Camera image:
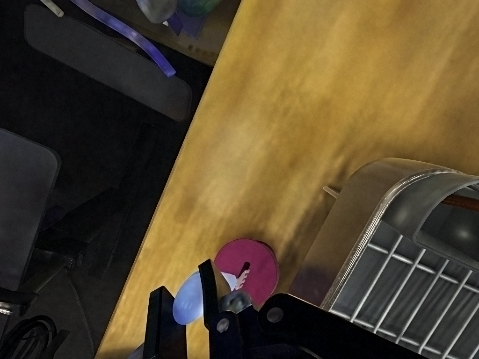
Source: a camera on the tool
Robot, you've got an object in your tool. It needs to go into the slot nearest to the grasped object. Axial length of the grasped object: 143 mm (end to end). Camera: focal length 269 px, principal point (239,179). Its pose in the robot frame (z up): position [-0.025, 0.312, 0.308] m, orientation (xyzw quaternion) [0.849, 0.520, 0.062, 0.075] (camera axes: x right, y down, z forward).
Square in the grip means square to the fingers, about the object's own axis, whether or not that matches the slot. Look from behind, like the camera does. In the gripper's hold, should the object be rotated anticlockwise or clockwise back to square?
It should be rotated clockwise by 33 degrees.
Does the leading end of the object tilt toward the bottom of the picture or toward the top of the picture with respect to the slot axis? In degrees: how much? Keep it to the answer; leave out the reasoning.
1° up
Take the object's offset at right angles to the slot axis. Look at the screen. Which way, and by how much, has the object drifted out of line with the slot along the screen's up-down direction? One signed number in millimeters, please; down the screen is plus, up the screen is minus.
+4 mm
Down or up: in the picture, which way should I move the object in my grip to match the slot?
up
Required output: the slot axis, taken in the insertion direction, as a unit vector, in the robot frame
[0.52, 0.00, -0.86]
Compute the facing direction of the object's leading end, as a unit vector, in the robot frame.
[0.51, 0.01, -0.86]
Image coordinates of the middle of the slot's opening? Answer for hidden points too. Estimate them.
(243,272)
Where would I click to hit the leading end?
(245,278)
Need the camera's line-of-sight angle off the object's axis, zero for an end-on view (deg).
12
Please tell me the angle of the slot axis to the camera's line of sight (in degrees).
12
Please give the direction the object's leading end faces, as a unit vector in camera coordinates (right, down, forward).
[0.22, 0.27, 0.94]
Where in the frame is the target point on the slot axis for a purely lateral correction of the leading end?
(237,273)
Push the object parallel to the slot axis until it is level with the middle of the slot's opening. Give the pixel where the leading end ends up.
(250,276)
